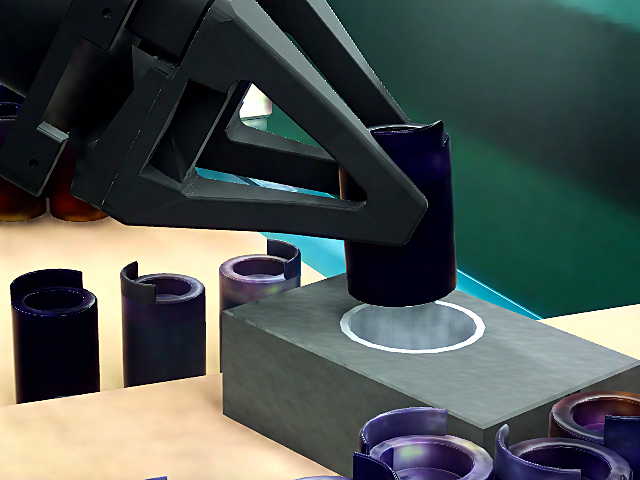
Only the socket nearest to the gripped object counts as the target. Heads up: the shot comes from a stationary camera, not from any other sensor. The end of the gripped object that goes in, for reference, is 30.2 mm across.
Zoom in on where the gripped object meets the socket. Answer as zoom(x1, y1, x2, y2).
zoom(200, 10, 560, 370)
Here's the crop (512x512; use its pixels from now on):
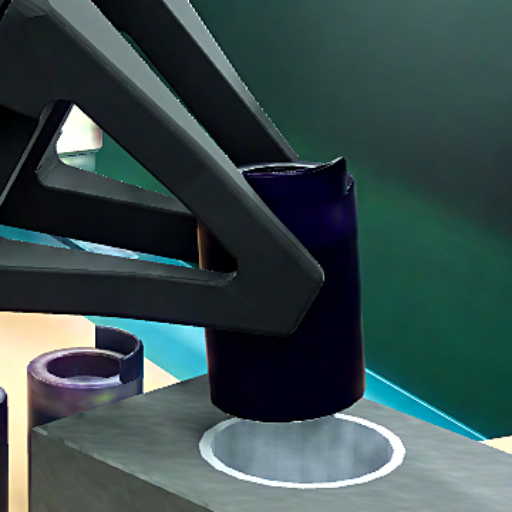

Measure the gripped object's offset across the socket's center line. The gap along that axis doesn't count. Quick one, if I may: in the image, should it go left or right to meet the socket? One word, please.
right

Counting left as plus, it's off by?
3.1 mm

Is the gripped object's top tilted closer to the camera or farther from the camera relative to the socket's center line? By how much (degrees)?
closer, 1°

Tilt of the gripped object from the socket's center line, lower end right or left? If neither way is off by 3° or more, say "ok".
right

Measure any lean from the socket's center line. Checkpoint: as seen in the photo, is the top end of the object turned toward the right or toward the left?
left
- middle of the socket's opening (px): [301, 447]
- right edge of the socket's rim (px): [394, 450]
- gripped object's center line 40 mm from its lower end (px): [275, 198]
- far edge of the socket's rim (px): [302, 413]
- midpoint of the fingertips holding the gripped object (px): [321, 280]
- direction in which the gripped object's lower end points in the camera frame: [0.07, 0.94, 0.35]
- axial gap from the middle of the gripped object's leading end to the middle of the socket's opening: 9.9 mm
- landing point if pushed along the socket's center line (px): [286, 441]
